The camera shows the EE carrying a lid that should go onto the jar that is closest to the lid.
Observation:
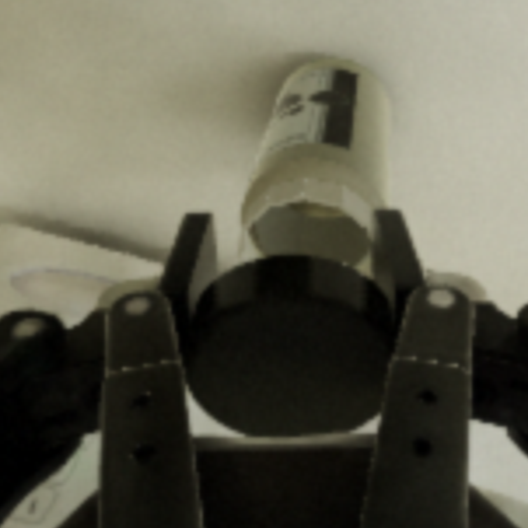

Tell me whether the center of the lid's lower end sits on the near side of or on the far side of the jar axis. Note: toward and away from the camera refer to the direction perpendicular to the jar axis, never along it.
Near side
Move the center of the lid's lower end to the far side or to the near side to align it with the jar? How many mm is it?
Far side, 5.8 mm
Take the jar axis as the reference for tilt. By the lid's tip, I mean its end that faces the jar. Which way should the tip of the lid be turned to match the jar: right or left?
Right
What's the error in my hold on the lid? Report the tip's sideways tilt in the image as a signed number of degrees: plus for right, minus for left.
-7°
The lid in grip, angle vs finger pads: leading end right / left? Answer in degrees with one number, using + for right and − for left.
0
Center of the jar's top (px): [308, 256]
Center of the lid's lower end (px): [293, 331]
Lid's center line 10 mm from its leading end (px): [292, 369]
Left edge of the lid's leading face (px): [190, 322]
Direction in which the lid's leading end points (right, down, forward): [0.00, -0.51, 0.86]
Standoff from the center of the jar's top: 32.4 mm
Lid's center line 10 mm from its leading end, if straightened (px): [287, 368]
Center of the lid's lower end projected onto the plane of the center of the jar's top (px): [309, 239]
